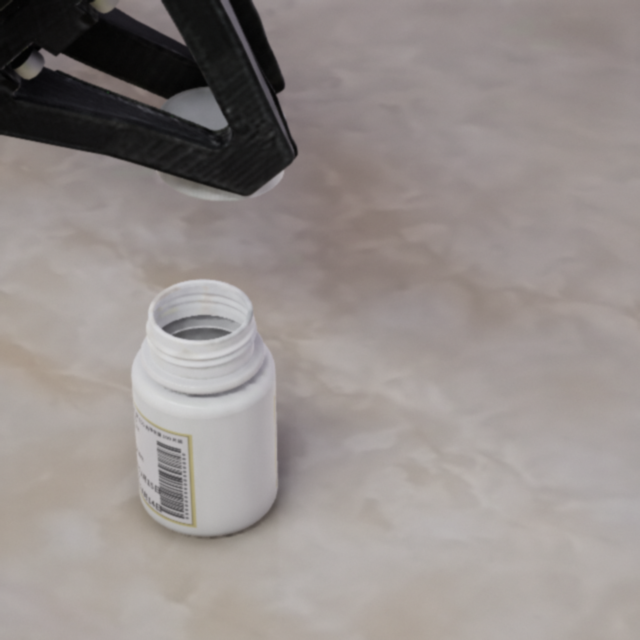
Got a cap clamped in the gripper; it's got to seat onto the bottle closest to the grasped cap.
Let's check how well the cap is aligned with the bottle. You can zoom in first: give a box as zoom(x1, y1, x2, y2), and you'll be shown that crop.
zoom(30, 60, 390, 420)
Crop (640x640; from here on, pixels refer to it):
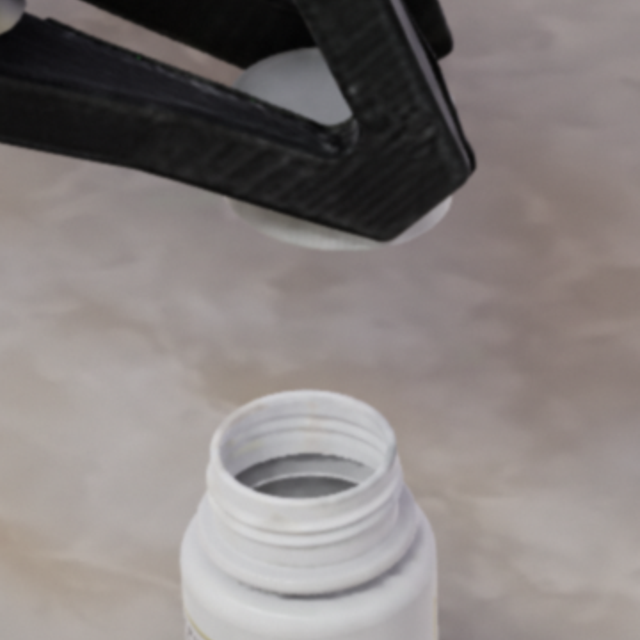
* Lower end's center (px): (337, 189)
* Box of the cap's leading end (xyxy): [222, 130, 451, 252]
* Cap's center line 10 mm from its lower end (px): (340, 121)
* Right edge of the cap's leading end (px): (451, 192)
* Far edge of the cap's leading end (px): (334, 129)
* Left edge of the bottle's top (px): (208, 449)
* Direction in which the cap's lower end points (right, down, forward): [-0.07, 0.81, 0.58]
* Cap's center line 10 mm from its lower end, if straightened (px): (334, 122)
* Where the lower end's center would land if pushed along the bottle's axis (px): (346, 434)
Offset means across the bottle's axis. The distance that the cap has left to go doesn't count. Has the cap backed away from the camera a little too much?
Yes
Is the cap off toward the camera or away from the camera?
away from the camera
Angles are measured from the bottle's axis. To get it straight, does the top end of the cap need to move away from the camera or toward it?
Toward
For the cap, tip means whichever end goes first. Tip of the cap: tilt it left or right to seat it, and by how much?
Right by 4.2°
